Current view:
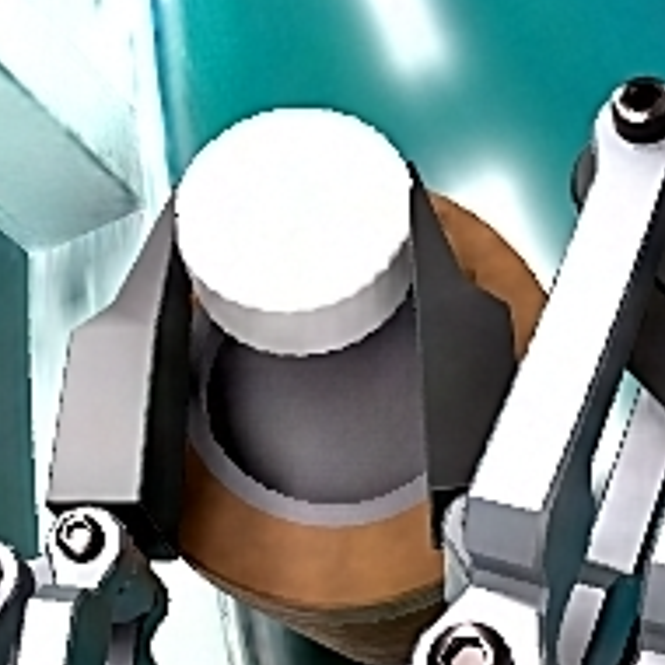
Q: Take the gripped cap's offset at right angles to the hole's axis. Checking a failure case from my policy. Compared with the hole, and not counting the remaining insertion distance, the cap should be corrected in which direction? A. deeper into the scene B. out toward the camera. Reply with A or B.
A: B

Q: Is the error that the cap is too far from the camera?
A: Yes

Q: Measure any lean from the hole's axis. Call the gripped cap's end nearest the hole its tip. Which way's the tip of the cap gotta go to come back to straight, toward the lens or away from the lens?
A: Away

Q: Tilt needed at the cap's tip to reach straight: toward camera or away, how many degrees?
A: Away, 4°

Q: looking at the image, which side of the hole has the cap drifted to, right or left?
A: left
